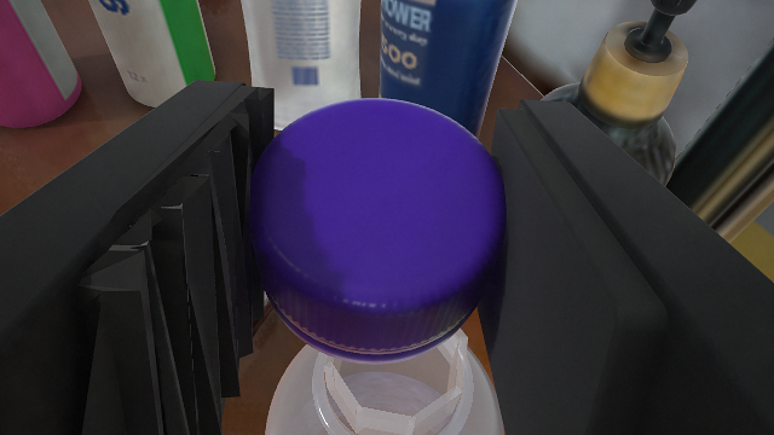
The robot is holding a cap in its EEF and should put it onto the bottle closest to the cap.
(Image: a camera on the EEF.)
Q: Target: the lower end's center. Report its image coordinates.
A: [374, 259]

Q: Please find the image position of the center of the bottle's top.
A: [396, 351]

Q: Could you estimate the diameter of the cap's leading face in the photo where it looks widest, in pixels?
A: 221 px

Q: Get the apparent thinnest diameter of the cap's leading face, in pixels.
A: 193 px

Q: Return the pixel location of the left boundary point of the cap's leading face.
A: [264, 247]

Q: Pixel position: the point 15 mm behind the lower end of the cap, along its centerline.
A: [378, 194]

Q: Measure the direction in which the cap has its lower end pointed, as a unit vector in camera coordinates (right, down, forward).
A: [-0.06, 0.55, 0.83]

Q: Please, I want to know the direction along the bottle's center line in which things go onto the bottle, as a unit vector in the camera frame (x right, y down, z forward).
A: [-0.04, 0.55, 0.83]

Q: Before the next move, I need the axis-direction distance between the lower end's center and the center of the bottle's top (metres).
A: 0.0259 m

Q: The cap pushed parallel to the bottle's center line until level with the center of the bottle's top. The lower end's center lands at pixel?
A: [370, 334]

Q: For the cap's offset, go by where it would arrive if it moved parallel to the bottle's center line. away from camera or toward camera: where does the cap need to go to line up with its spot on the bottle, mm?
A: toward camera, 2.6 mm

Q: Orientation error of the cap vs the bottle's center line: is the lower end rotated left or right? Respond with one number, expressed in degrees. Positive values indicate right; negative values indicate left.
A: -1
